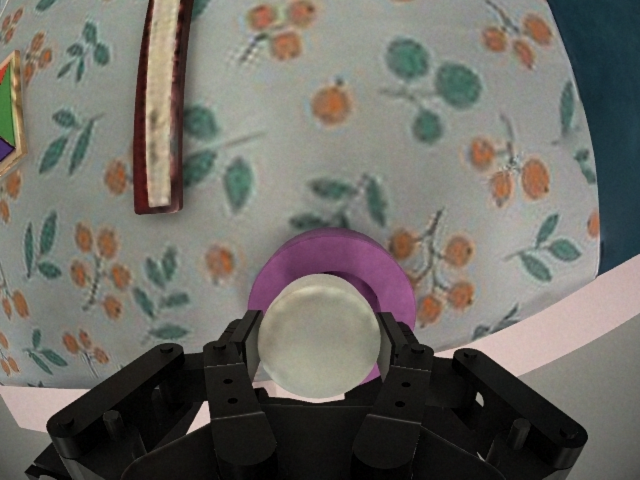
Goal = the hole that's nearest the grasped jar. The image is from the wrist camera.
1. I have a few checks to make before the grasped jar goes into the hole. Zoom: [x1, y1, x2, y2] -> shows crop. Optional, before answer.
[220, 140, 470, 390]
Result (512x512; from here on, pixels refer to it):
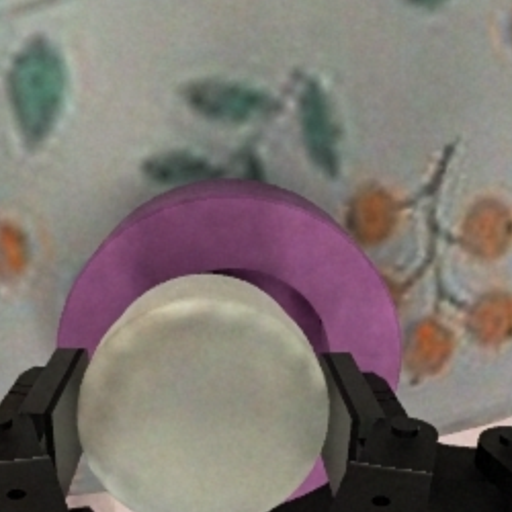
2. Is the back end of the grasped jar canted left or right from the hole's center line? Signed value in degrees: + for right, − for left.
1
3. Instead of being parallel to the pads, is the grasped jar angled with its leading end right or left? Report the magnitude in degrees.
0°
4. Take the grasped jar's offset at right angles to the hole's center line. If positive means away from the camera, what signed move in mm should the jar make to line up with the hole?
+8.3 mm
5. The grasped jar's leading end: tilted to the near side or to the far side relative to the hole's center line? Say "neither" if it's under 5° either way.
neither
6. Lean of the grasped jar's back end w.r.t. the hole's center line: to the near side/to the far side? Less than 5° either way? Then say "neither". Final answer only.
neither
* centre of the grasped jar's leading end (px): (202, 372)
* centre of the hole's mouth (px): (229, 369)
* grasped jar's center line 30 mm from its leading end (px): (200, 427)
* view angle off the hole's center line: 24°
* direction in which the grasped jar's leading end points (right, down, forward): [0.02, -0.15, 0.99]
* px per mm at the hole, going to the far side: 3.2
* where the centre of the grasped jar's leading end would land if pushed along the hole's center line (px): (204, 342)
